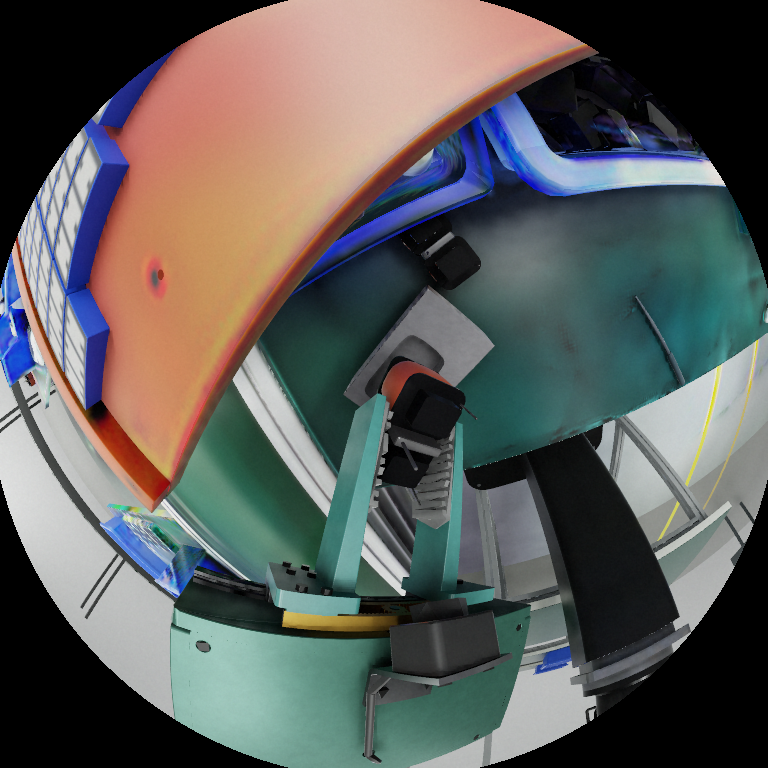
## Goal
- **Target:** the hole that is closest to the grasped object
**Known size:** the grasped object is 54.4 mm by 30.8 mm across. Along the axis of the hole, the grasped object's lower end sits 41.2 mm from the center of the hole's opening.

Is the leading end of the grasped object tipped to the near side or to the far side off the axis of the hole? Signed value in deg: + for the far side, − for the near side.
8
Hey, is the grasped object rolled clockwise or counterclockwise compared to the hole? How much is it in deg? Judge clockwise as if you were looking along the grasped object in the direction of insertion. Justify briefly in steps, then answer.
Across its leading end, its midline runs from [375, 448] to [420, 363]
Matched to the hole, that would run from [368, 445] to [427, 367]
So it's rolled about 10° counterclockwise
So: Counterclockwise, 10°
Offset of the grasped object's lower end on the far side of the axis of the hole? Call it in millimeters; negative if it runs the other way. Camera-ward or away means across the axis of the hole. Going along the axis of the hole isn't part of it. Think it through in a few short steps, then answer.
Leading end at [397, 408], hole at [403, 376]
Gap along the axis ≈ 41.2 mm
Pushed straight in, it lands at [403, 376]
Its miss has a component of 0.2 px to the near side
Scale that way ≈ 1.38 px/mm
Offset = 0.2 / 1.38 = 0.1 mm
So: -0.1
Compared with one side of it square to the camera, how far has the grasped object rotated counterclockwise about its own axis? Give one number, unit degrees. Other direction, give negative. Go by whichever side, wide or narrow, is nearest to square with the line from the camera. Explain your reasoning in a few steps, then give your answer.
Across its leading end, its midline runs from [375, 448] to [420, 363]
Square to the camera, that would run from [354, 434] to [439, 382]
So it's rolled about 35° counterclockwise
So: 35
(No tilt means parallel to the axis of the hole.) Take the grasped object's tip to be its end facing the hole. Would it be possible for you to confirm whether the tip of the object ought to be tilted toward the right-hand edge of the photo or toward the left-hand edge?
It ought to be tilted toward the right-hand edge.
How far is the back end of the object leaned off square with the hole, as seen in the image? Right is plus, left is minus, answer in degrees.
19°
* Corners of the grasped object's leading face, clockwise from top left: [395, 352], [442, 374], [398, 455], [351, 441]
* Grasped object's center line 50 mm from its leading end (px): [431, 464]
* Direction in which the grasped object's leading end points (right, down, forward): [-0.21, -0.34, 0.92]
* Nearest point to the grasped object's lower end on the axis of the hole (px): [397, 408]
